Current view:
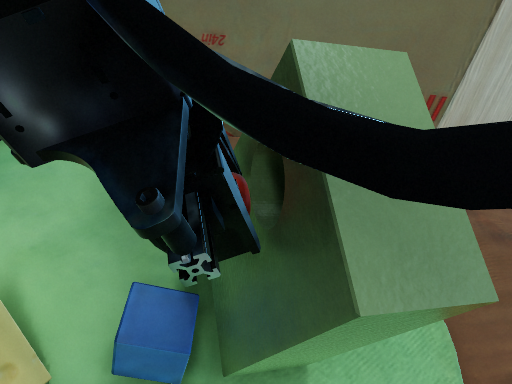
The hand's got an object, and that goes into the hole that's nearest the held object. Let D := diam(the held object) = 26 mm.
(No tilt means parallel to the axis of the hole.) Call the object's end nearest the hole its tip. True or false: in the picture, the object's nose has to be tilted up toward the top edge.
False
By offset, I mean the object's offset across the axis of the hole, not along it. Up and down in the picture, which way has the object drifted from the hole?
Down
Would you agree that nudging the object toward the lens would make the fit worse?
No
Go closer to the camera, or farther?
Closer.
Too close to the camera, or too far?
Too far.
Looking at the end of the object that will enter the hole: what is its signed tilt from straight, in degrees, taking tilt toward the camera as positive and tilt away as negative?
12°
